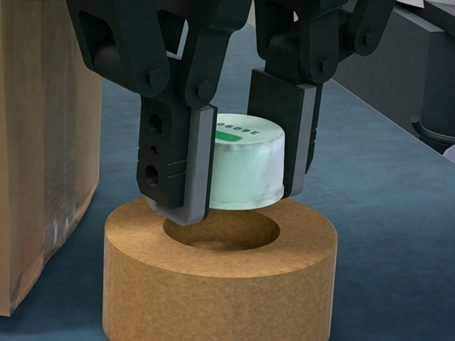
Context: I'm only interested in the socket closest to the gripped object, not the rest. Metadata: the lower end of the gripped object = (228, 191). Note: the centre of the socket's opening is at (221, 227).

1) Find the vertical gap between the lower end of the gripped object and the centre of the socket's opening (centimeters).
1.32 cm
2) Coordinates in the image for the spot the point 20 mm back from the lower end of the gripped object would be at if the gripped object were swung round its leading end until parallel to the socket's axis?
(232, 129)
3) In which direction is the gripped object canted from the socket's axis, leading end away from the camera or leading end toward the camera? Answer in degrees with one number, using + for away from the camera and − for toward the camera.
-1
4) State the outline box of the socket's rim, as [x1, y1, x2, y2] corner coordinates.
[162, 206, 280, 250]
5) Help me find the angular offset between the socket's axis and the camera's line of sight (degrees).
68°
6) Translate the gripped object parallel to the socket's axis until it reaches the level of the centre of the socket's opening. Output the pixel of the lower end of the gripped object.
(226, 230)
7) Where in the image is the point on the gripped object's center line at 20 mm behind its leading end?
(231, 129)
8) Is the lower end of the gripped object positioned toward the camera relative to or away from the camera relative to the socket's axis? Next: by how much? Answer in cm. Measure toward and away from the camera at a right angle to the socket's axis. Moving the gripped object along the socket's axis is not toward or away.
toward, 0.24 cm
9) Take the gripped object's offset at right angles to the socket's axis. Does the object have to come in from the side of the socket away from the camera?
No
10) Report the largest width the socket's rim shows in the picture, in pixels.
118 px
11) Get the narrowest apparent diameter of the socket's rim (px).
44 px
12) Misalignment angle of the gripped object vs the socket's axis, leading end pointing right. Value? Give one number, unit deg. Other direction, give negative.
0
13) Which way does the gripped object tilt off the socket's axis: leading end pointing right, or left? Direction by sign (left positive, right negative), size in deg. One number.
0
